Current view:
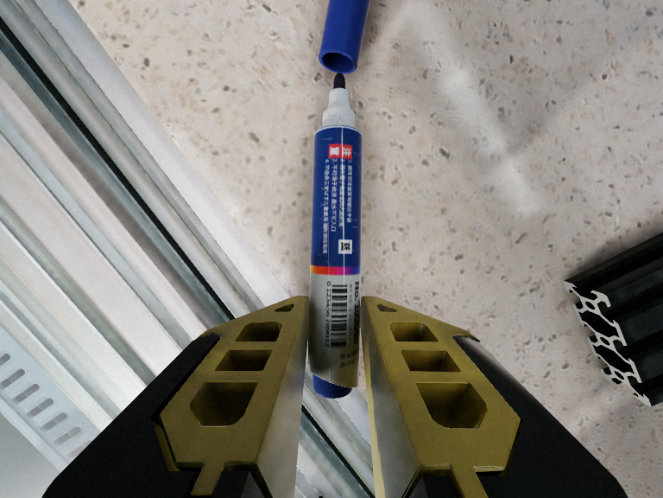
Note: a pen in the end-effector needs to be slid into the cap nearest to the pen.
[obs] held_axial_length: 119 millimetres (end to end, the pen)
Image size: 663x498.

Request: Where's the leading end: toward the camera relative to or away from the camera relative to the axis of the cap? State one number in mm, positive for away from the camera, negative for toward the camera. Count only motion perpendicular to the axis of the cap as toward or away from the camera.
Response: -4.1
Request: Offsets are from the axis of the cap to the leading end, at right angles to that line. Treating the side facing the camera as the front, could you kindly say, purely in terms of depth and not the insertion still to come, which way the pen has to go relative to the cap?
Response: Toward the back
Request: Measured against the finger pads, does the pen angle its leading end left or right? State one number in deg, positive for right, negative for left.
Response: 1.1
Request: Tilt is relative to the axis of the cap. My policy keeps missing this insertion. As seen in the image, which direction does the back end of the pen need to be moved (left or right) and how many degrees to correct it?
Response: Left, 9.4 degrees
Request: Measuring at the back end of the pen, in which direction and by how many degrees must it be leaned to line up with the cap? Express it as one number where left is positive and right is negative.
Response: +9.4°
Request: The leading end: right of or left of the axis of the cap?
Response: right
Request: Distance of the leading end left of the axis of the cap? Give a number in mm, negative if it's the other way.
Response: -1.4
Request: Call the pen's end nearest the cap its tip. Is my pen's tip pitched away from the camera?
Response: Yes.
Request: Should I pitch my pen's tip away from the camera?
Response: No.
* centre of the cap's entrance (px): [337, 63]
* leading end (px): [339, 73]
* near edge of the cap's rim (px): [339, 53]
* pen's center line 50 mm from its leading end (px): [336, 205]
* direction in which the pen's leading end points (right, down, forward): [0.02, -1.00, 0.00]
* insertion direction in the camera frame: [0.20, -0.97, -0.16]
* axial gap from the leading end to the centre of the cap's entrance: 5.3 mm
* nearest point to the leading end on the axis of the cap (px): [335, 77]
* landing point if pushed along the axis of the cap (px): [342, 57]
